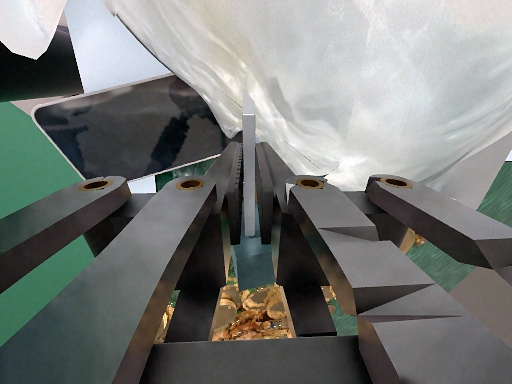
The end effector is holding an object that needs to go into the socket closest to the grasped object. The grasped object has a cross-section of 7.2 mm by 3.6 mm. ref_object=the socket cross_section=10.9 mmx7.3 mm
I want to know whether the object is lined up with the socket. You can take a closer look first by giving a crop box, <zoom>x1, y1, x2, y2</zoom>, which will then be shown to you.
<zoom>210, 170, 310, 270</zoom>
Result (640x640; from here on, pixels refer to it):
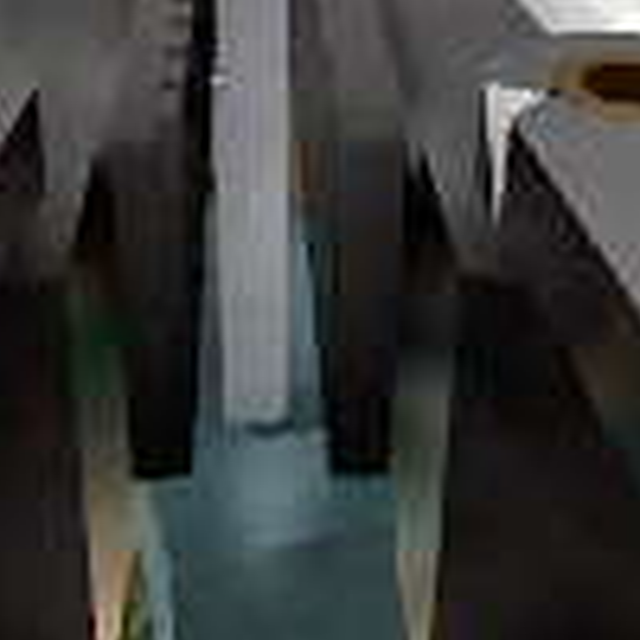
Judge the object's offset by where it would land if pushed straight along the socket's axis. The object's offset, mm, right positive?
-4 mm
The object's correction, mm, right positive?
4 mm
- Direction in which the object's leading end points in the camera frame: [-0.01, 0.89, 0.45]
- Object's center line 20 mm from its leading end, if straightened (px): (251, 277)
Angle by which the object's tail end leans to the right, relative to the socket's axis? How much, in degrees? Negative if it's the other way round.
0.4
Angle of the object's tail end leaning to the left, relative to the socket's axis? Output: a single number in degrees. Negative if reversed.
-0.4
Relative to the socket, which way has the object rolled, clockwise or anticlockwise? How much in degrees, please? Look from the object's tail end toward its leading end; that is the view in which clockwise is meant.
Unclear from this view: probably between 20.0° clockwise and 15.0° anticlockwise. A closer look or another angle would help.
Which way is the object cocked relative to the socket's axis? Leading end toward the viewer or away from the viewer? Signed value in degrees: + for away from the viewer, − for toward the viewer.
-4.2
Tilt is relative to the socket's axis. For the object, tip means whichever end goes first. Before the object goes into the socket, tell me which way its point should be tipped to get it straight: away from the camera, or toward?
Away
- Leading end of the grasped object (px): (254, 413)
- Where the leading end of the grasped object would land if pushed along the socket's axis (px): (254, 424)
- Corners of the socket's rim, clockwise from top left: (237, 399), (324, 382), (341, 424), (251, 442)
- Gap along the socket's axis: 2 mm
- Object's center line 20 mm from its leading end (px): (253, 269)
